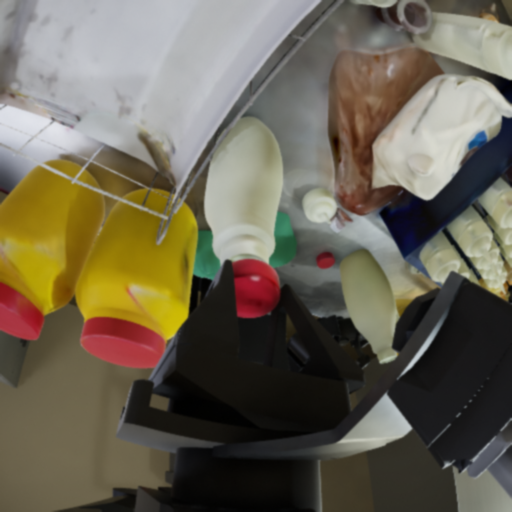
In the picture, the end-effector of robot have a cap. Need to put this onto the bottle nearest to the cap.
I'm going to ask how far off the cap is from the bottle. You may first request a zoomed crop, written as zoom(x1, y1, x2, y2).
zoom(180, 210, 300, 330)
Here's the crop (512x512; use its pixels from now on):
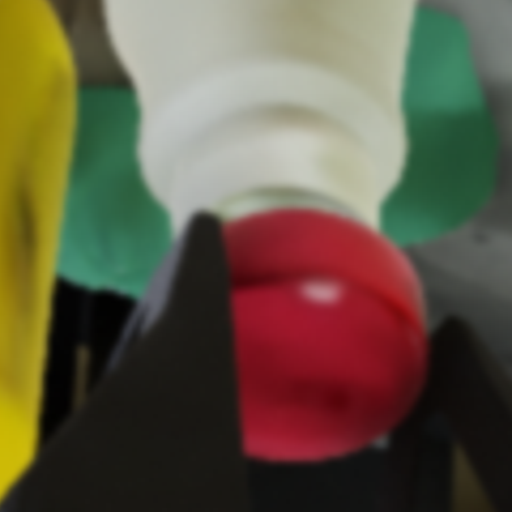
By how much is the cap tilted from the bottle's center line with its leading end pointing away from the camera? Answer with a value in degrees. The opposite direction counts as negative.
12.4
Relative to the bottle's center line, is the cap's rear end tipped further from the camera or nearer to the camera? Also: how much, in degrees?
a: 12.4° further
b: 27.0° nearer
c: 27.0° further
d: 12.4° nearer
d
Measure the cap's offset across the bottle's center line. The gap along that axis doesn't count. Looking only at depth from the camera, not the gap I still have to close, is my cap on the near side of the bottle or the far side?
It's on the near side.
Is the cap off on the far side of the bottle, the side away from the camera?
No
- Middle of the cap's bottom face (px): (293, 311)
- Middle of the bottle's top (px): (277, 258)
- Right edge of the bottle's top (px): (380, 253)
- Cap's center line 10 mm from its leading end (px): (294, 358)
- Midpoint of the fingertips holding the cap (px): (316, 293)
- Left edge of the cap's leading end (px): (165, 314)
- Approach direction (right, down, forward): [-0.06, -0.74, 0.67]
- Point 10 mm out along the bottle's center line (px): (279, 309)
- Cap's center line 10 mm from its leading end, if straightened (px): (296, 367)
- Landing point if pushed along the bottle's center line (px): (289, 240)
